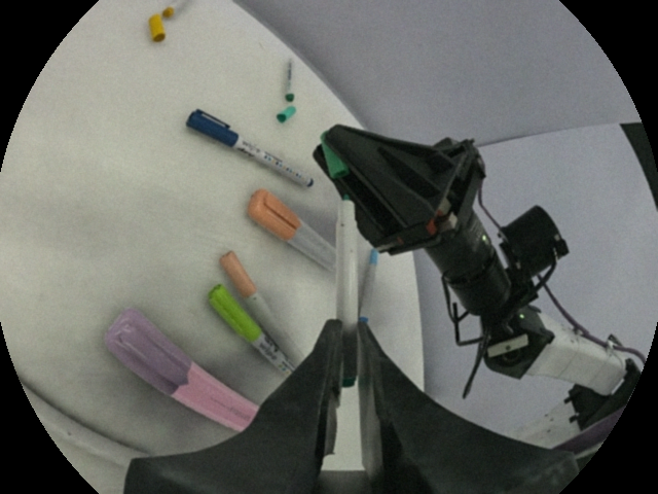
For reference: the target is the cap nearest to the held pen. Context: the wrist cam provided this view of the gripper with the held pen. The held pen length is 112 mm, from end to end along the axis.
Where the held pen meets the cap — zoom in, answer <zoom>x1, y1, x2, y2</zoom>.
<zoom>300, 150, 420, 270</zoom>
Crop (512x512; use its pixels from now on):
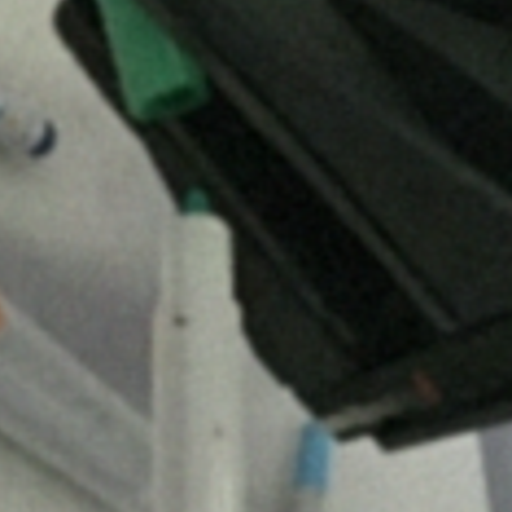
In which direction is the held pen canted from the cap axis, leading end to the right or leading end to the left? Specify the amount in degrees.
right, 13°
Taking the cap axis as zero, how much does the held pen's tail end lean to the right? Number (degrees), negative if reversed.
-13
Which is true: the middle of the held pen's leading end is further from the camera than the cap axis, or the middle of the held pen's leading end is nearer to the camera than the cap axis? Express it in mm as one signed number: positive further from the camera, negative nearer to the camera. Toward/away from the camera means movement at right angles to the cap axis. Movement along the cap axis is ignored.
+1.6
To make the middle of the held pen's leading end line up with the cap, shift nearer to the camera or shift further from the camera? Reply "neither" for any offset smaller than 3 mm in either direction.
neither
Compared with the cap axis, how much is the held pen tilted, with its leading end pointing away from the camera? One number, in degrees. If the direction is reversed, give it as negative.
+14
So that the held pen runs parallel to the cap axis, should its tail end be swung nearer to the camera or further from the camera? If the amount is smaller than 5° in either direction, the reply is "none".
further
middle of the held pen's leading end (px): (195, 190)
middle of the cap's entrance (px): (170, 102)
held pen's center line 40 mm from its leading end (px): (199, 459)
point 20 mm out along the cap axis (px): (206, 228)
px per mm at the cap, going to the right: 6.8
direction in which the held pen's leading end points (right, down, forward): [0.01, -0.96, 0.28]
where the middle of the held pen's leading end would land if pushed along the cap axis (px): (172, 106)
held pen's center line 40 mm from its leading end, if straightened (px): (267, 458)
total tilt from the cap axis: 19°
